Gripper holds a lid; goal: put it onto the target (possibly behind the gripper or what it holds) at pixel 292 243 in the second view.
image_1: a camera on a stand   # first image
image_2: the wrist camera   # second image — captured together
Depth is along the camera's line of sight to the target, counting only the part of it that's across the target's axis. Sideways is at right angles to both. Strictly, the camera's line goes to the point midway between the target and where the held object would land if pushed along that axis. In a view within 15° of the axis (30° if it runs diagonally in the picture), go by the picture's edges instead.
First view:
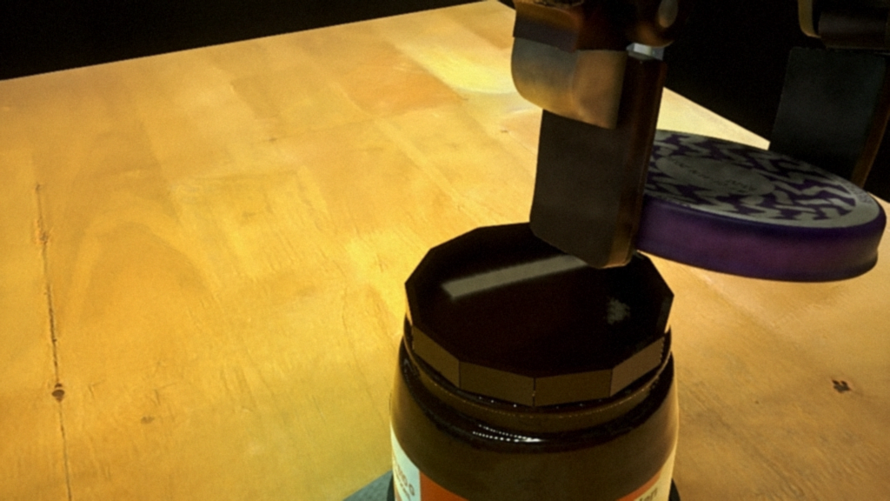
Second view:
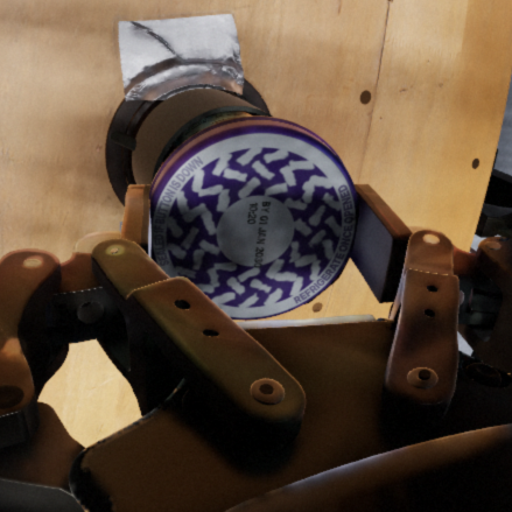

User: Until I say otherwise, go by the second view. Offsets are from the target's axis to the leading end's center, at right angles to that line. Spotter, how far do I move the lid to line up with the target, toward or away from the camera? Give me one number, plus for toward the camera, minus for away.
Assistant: -33.5 mm
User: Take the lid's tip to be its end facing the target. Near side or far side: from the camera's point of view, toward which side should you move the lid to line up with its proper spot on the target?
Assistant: Far side
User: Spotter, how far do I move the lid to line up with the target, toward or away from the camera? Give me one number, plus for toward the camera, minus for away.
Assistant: -33.5 mm
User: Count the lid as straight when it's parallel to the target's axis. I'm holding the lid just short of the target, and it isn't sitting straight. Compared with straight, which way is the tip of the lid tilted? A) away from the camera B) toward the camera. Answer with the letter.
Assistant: A
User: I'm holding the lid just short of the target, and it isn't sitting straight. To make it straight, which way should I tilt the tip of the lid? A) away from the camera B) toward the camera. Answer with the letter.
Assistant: B
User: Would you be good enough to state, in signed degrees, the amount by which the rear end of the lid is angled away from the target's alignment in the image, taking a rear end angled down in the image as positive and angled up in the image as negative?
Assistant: +12°
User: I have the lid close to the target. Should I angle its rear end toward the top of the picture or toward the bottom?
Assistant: Top
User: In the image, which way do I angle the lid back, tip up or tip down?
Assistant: Tip down
